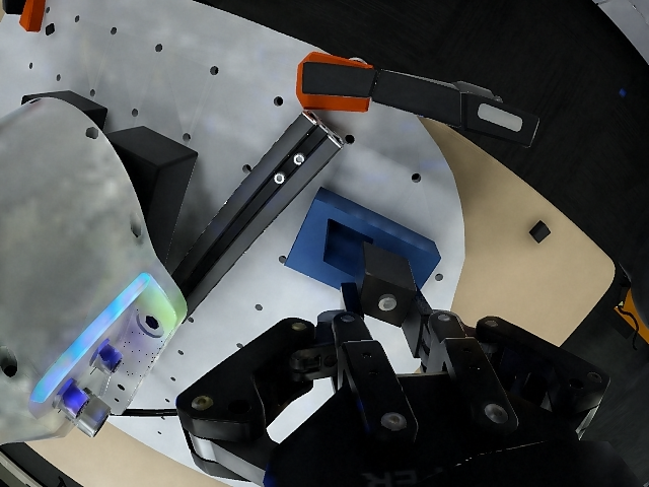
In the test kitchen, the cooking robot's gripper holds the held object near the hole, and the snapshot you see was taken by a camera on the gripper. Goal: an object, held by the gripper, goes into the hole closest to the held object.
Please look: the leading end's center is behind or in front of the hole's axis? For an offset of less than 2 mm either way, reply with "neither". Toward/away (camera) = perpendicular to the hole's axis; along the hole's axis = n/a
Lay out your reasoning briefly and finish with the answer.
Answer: Leading end at (379, 269), hole at (347, 251)
Gap along the axis ≈ 4.3 mm
Pushed straight in, it lands at (379, 265)
Its miss has a component of 12.1 px away from the viewer
Scale that way ≈ 1.74 px/mm
Offset = 12.1 / 1.74 = 7.0 mm
=> Behind

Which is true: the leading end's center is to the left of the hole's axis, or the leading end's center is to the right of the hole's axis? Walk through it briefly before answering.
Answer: Leading end at (379, 269), hole at (347, 251)
Gap along the axis ≈ 4.3 mm
Pushed straight in, it lands at (379, 265)
Its miss has a component of 31.9 px to the right
Scale that way ≈ 1.94 px/mm
Offset = 31.9 / 1.94 = 16.4 mm
=> Right

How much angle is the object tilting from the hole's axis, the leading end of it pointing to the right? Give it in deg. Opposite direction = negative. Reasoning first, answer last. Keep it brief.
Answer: Leading end at (379, 269)
20 mm back along its center line: (383, 295)
If it were straight, that would be at (380, 289)
The difference has a component of 3.6 px to the right
At about 2.17 px/mm, that's 3.6 / 2.17 = 1.7 mm
Its tail end leans asin(1.7 / 20) = 5° that way, so its leading end points to the left
=> -5

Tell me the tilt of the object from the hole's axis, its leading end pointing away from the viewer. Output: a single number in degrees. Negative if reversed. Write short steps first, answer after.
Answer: If it were straight, the object would be seen about 28° from end-on
It's seen about 39° from end-on
Its tail end leans 39 - 28 = 11° away from the viewer, so its leading end points toward the viewer
=> -11
